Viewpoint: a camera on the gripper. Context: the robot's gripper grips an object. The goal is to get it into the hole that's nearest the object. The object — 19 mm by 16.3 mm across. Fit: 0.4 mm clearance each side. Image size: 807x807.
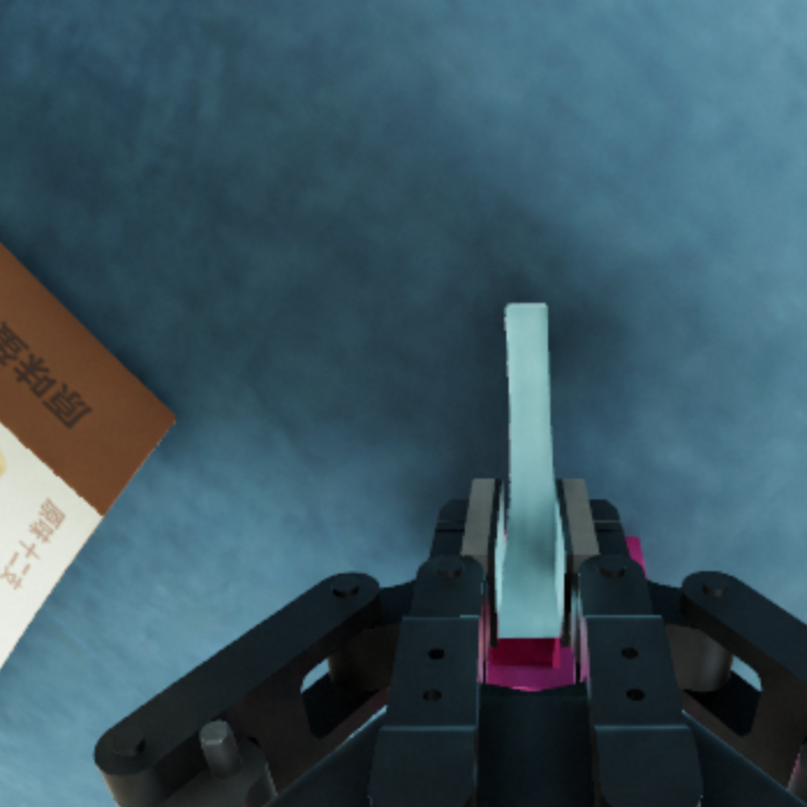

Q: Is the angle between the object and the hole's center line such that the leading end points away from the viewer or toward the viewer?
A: toward
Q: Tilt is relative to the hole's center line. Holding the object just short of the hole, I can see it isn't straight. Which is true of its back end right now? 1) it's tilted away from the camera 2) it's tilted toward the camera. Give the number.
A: 1
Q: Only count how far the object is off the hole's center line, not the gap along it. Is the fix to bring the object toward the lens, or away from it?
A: Toward the lens, 2.0 mm.
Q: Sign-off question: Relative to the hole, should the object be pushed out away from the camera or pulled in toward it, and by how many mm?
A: In toward the camera, 2.0 mm
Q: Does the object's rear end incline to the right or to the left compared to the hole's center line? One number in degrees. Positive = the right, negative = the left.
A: -5
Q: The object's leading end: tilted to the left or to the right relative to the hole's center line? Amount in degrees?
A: right, 5°
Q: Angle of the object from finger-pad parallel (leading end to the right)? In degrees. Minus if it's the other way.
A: 1
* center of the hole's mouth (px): (525, 637)
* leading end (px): (525, 619)
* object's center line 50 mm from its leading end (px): (520, 420)
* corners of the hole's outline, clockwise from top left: (492, 609), (558, 612), (560, 668), (489, 664)
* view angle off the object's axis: 63°
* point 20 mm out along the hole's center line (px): (530, 576)
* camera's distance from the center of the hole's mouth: 19.0 cm
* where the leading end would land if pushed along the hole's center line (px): (524, 632)
